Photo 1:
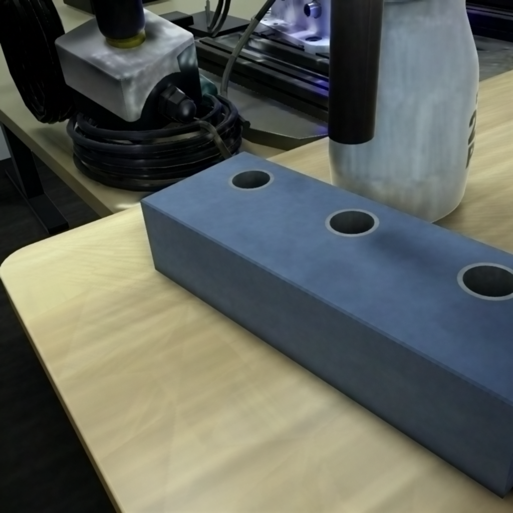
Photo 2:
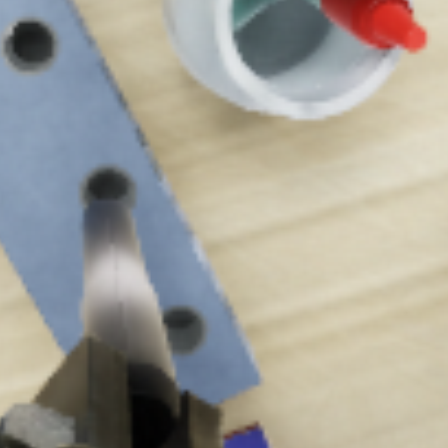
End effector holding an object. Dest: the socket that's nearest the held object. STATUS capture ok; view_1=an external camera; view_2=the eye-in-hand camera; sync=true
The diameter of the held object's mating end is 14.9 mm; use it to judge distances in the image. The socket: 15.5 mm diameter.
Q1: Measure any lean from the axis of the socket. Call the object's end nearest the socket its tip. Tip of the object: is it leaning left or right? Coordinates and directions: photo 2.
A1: Left.
